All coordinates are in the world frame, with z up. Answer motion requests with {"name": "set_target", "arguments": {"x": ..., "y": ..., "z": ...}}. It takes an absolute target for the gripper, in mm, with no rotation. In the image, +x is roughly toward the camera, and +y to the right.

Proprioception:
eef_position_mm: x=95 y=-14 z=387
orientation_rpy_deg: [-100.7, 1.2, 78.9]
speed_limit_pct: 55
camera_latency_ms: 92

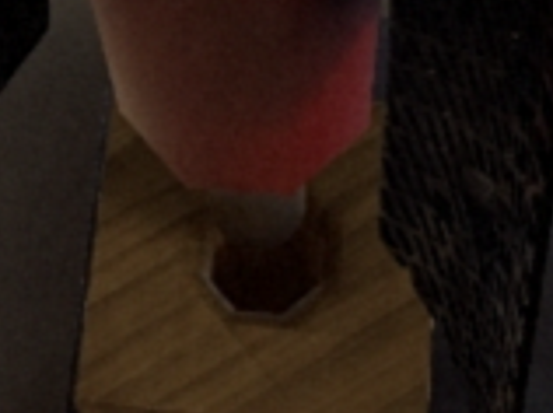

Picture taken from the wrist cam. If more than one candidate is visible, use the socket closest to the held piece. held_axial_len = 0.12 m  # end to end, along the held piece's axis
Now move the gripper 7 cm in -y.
{"name": "set_target", "arguments": {"x": 95, "y": -84, "z": 387}}
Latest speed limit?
55%
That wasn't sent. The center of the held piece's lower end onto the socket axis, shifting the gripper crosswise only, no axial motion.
{"name": "set_target", "arguments": {"x": 99, "y": -14, "z": 387}}
